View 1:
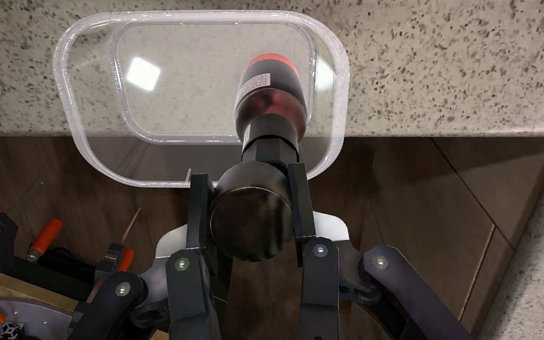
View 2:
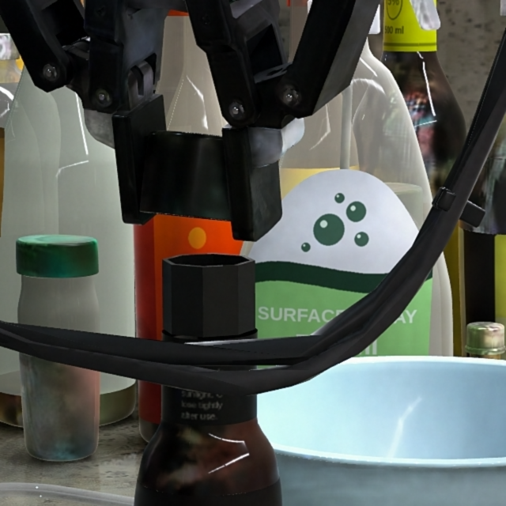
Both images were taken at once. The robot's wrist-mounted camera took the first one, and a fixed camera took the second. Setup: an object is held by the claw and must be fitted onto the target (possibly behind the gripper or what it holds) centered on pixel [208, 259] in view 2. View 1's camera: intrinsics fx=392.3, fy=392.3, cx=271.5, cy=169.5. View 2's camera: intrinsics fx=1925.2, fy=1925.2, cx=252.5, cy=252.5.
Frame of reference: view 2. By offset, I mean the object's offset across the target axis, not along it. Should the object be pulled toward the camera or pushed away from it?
pulled

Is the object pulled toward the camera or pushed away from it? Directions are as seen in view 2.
pushed

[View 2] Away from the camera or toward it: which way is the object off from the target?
away

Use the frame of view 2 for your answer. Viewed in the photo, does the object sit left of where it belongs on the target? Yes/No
Yes

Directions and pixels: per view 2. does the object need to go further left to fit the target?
no

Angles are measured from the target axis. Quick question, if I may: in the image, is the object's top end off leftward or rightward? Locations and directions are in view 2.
It is off 7° rightward.

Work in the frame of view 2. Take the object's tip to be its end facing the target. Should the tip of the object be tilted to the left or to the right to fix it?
The tip should be tilted to the right.

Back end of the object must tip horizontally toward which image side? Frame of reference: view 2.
Left

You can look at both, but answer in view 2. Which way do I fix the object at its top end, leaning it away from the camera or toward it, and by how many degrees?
Toward the camera, 7°

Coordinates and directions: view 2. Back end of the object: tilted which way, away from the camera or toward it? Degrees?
Away from the camera, 7°
